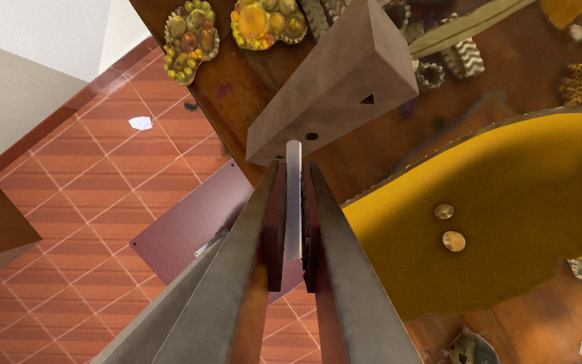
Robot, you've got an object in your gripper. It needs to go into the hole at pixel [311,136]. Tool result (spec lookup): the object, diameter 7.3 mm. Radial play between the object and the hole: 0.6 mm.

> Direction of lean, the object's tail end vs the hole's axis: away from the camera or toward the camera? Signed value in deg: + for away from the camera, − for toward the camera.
0
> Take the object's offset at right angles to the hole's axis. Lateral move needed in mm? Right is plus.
9.4 mm
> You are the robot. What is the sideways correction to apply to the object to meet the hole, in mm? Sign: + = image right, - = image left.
+9.4 mm
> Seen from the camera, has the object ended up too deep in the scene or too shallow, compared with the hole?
Too shallow
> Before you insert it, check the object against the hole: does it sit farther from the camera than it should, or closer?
Closer
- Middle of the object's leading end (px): [293, 143]
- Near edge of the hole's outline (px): [311, 132]
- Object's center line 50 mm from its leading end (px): [293, 249]
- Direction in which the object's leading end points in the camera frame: [0.01, -0.96, 0.27]
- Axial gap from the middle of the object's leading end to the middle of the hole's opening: 8.4 mm
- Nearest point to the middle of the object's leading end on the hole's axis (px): [312, 150]
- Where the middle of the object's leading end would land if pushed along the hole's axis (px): [294, 128]
